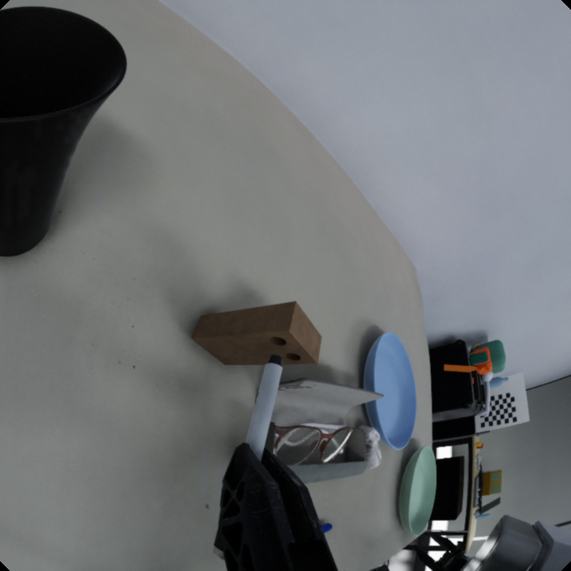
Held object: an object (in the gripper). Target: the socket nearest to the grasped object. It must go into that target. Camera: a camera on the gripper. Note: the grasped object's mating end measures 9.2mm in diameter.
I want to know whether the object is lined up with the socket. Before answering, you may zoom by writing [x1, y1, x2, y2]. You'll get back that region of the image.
[220, 310, 330, 420]
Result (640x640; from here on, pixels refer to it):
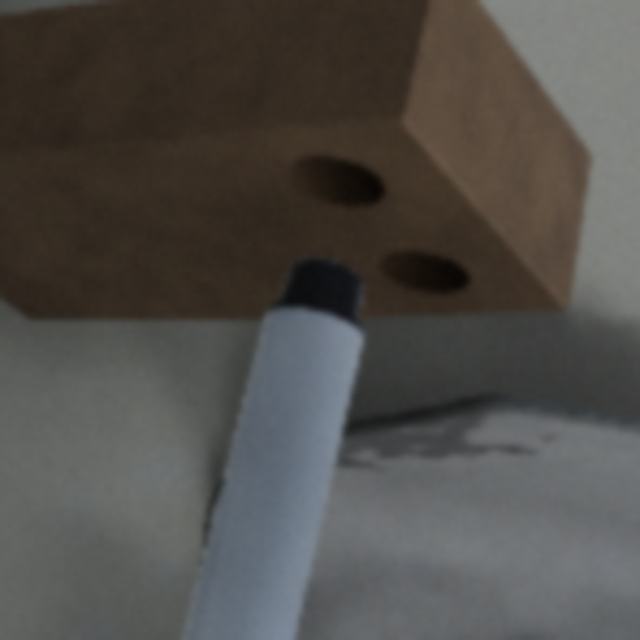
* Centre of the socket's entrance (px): x=335, y=181
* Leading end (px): x=327, y=272
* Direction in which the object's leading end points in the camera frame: [0.20, -0.77, 0.61]
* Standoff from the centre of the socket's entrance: 13.0 mm
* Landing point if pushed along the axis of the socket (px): x=356, y=154

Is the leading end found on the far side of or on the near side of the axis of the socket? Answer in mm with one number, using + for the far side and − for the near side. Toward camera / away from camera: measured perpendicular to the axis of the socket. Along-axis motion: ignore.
-6.7

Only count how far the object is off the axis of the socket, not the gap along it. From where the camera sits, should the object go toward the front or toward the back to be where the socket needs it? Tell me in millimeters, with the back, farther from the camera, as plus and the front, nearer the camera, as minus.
+6.7 mm

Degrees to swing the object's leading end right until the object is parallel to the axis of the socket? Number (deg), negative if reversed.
0.1

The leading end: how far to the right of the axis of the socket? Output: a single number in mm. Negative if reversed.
1.3

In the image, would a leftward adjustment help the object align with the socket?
Yes
